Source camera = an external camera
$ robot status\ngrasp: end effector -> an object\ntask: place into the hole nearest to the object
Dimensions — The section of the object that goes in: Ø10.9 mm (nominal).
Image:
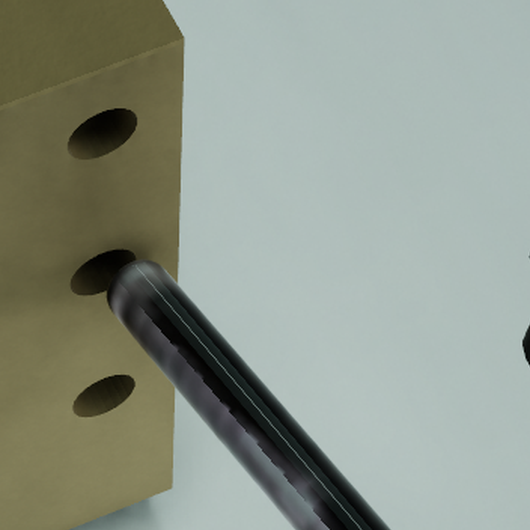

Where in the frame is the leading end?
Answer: (132,283)
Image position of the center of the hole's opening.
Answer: (103,272)
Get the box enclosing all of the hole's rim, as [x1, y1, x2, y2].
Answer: [70, 249, 136, 295]
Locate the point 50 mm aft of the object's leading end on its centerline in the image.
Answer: (280,457)
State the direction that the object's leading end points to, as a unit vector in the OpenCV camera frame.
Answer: [-0.44, -0.54, 0.72]
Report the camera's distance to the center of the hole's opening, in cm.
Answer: 58.5 cm
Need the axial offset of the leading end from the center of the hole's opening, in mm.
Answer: 4 mm
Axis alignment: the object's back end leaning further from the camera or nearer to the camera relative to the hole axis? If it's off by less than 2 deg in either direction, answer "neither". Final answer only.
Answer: nearer
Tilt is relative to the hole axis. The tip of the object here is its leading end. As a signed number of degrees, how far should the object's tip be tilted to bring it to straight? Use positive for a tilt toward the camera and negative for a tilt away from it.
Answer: +17°
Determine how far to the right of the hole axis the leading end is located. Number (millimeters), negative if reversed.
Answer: 3
